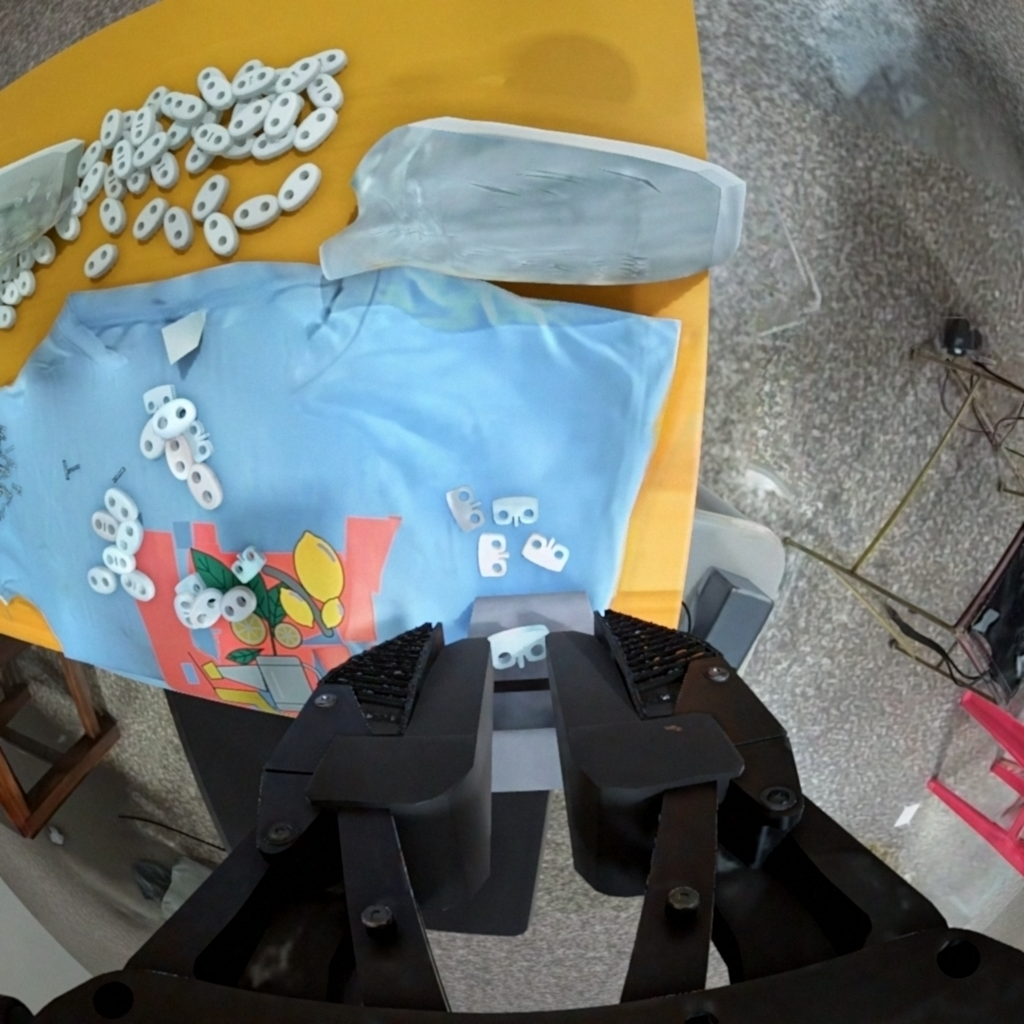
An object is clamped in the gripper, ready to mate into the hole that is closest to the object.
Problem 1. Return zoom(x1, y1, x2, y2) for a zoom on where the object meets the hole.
zoom(460, 600, 590, 730)
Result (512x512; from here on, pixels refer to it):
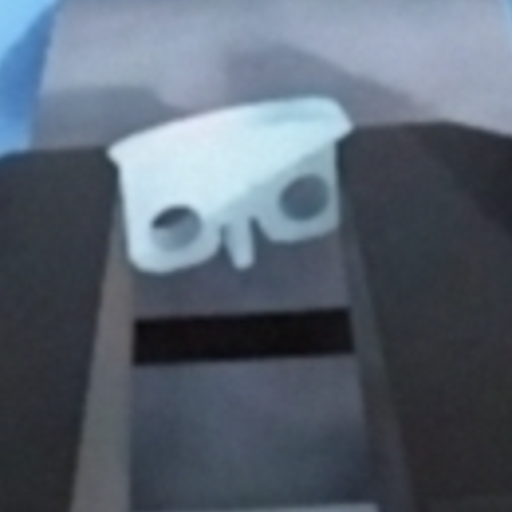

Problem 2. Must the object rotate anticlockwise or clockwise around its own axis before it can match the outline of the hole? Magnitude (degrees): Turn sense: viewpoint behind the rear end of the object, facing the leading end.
clockwise, 17°

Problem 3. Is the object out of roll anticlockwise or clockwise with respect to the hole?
anticlockwise

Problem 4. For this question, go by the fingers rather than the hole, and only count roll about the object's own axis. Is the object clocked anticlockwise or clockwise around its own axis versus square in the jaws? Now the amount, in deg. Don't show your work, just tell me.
anticlockwise, 15°

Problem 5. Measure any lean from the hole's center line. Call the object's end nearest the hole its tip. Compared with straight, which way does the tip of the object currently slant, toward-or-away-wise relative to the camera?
Away from the camera

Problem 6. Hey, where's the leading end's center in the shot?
x=237, y=254

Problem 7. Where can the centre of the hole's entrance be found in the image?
x=219, y=337

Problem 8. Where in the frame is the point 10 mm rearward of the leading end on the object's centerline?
x=229, y=147

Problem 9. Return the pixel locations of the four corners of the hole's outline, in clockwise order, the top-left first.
x=87, y=319, x=352, y=306, x=356, y=354, x=81, y=368

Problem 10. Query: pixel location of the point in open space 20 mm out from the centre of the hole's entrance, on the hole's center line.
x=199, y=121

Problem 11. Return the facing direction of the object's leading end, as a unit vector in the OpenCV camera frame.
[0.07, 0.94, 0.33]

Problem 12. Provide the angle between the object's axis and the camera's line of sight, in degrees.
54°

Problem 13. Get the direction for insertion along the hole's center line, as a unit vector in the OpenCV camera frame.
[0.08, 0.96, 0.28]

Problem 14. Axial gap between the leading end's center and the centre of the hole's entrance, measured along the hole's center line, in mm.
8.0 mm

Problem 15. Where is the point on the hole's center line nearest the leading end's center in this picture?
x=211, y=255

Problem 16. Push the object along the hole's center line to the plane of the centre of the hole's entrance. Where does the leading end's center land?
x=244, y=337
